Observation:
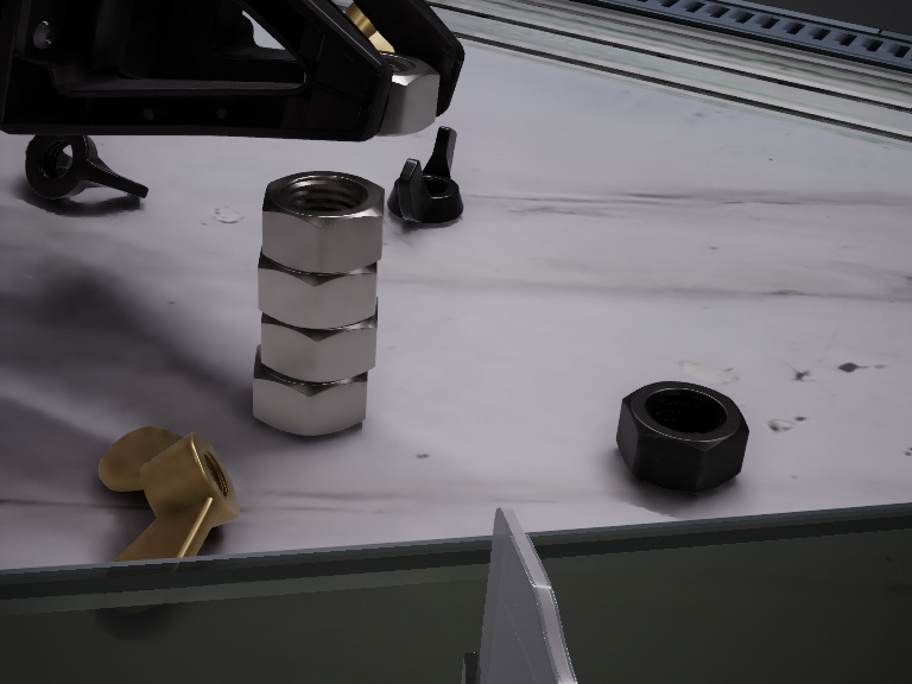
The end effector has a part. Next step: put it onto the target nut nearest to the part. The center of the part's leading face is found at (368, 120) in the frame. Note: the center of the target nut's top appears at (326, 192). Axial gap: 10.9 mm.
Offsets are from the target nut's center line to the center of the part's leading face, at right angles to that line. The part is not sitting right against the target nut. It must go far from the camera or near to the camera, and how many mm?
Near to the camera, by 11.6 mm.
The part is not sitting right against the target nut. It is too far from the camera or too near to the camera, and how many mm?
Too far from the camera, by 11.6 mm.
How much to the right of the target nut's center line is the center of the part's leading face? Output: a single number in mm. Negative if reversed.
+7.8
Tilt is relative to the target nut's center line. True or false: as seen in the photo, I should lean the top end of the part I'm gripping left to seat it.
True
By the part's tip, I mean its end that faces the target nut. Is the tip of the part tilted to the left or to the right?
The tip is tilted to the left.
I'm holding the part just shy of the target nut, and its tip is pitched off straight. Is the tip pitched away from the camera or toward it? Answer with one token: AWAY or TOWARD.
TOWARD
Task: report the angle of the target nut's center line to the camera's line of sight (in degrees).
66
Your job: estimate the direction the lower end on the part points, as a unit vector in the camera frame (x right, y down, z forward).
[-0.11, 0.91, 0.40]
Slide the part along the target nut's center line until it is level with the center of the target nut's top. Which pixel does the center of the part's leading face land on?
(365, 171)
